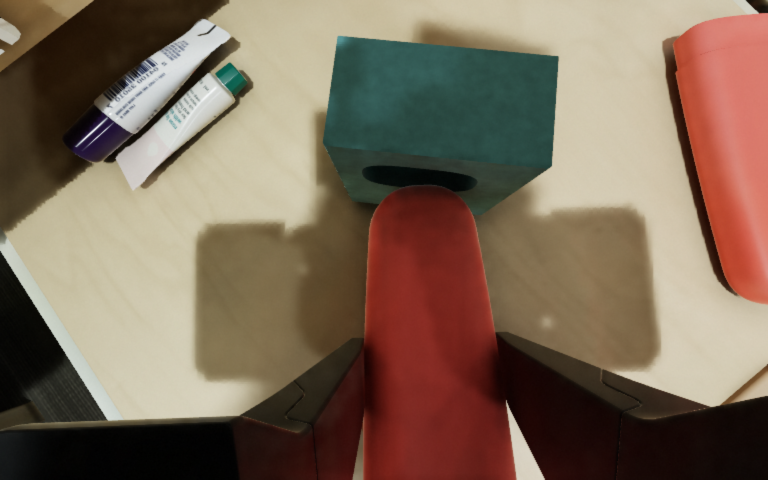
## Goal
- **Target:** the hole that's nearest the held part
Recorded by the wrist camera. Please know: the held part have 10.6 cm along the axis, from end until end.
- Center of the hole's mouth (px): [418, 179]
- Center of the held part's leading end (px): [418, 189]
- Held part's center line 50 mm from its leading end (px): [429, 343]
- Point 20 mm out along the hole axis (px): [411, 242]
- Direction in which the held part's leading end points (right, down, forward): [-0.04, -0.97, 0.23]
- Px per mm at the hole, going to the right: 3.2
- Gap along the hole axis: 1 mm
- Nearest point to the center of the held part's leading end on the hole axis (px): [418, 183]
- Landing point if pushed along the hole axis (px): [419, 186]
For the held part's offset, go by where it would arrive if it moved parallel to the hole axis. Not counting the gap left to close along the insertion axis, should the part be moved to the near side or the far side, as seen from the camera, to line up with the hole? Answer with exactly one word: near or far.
near
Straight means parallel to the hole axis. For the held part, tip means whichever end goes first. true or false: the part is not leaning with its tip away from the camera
false
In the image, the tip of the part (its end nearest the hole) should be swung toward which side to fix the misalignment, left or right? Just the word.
right
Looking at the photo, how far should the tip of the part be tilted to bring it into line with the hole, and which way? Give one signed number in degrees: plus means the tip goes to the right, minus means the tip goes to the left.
9°
